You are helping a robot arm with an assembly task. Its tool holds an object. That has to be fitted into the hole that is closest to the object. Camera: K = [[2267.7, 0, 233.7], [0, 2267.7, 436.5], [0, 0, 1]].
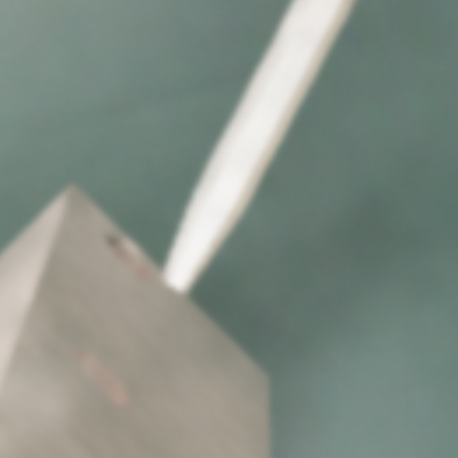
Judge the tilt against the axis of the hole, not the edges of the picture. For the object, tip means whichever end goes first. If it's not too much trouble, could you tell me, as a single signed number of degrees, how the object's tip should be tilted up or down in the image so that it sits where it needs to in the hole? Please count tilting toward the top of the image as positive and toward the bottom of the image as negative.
+18°
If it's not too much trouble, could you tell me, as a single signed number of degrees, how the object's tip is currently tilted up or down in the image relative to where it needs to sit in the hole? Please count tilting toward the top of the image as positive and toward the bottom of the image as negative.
-18°
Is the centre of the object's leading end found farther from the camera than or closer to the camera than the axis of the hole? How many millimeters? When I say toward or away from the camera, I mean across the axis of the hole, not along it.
1 mm farther
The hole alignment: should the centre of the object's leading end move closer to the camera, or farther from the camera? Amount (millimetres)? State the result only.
1 mm closer
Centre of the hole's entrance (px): [103, 377]
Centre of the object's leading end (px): [174, 285]
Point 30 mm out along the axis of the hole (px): [362, 130]
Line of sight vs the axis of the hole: 76°
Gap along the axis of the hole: 10 mm
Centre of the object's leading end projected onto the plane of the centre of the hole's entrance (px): [92, 363]
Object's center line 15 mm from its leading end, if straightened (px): [303, 161]
